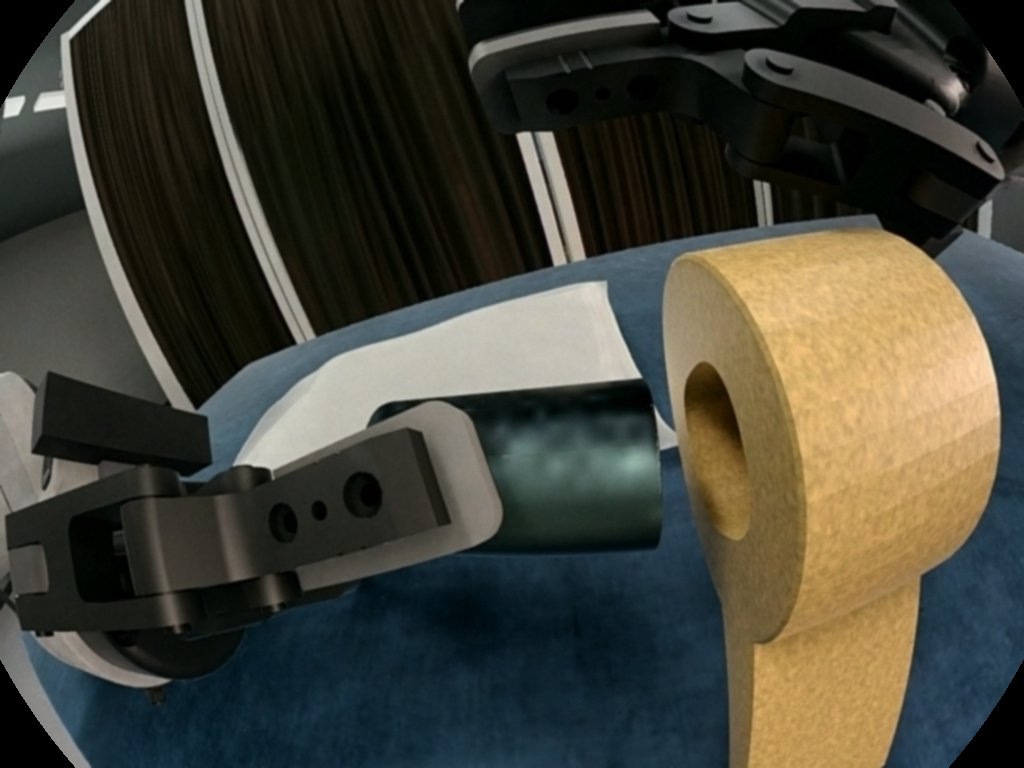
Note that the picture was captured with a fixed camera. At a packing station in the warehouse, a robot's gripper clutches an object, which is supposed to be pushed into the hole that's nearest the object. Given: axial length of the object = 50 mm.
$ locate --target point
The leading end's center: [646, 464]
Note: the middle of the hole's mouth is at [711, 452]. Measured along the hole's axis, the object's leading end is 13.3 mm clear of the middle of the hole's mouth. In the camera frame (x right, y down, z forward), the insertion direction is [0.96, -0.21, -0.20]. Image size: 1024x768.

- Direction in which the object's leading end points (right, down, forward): [0.98, -0.09, -0.20]
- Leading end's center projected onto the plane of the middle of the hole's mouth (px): [711, 449]
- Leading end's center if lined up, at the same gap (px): [646, 467]
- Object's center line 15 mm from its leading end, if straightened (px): [570, 480]

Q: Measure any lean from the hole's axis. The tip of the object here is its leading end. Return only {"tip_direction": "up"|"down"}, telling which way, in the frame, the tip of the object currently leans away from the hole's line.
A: {"tip_direction": "down"}

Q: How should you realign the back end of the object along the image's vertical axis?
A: Tilt it down

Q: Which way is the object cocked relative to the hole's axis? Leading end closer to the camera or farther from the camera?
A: Farther

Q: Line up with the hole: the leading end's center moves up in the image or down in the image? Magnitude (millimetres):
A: 0.5 mm down
